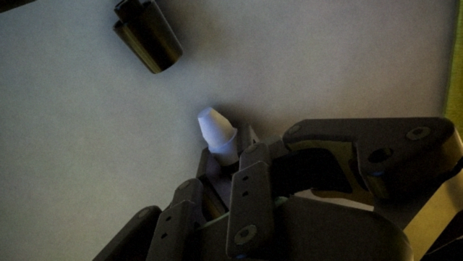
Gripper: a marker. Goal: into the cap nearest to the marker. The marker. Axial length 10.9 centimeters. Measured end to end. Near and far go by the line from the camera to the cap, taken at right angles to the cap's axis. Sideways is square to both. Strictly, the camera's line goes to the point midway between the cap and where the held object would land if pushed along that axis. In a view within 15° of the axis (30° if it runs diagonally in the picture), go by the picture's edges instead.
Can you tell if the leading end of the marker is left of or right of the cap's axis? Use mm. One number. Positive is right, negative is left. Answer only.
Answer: 0.0
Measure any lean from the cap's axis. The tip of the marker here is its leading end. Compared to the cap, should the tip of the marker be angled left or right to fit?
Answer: Left.
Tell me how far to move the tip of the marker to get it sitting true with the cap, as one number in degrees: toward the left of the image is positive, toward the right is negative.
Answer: 2°
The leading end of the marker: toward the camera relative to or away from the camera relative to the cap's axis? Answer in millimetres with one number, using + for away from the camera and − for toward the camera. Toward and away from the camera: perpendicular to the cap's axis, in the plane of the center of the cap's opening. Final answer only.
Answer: 3.2
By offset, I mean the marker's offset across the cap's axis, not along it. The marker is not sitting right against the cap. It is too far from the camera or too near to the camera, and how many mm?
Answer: Too far from the camera, by 3.2 mm.
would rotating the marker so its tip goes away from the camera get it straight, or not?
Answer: no
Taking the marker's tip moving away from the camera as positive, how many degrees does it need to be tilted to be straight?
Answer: -6°
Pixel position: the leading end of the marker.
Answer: (204, 112)
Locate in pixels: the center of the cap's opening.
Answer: (167, 61)
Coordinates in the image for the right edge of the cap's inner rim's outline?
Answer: (181, 51)
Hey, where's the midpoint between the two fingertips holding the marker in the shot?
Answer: (234, 152)
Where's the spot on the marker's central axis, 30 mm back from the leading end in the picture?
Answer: (236, 158)
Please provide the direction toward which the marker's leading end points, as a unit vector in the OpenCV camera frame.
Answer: [-0.50, -0.75, -0.43]
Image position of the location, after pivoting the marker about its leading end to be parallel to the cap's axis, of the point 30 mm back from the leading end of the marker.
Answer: (235, 154)
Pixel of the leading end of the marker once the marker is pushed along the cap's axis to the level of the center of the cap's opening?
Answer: (165, 59)
